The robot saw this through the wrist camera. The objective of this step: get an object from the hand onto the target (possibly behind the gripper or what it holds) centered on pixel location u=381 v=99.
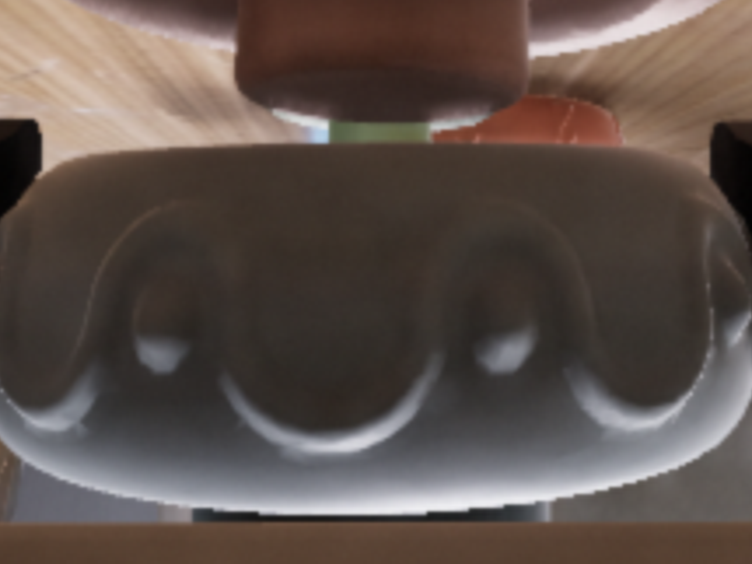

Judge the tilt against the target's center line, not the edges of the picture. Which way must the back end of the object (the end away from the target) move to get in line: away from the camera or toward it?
Toward it
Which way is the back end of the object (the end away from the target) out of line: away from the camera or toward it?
Away from the camera
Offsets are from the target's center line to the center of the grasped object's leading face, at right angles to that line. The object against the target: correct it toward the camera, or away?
toward the camera
